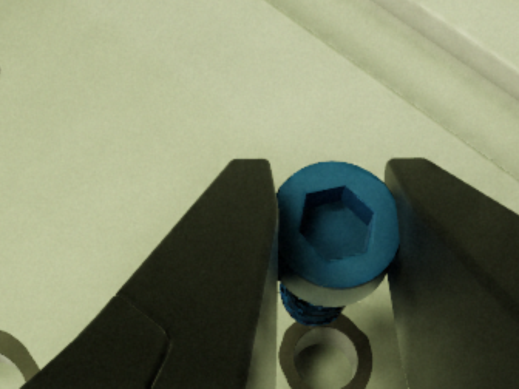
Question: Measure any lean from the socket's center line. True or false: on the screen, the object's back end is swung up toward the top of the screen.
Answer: False
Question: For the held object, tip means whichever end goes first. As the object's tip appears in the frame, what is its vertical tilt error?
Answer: Tip tilted up
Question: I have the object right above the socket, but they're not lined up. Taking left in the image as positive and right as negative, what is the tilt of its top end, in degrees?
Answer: -2°
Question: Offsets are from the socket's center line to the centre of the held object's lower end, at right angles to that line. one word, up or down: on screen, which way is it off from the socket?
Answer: up
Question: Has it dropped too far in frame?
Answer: No
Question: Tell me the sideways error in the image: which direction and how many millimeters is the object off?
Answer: Left, 2.5 mm
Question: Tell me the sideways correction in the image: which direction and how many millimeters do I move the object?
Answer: Right, 2.5 mm
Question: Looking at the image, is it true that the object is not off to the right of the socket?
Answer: Yes
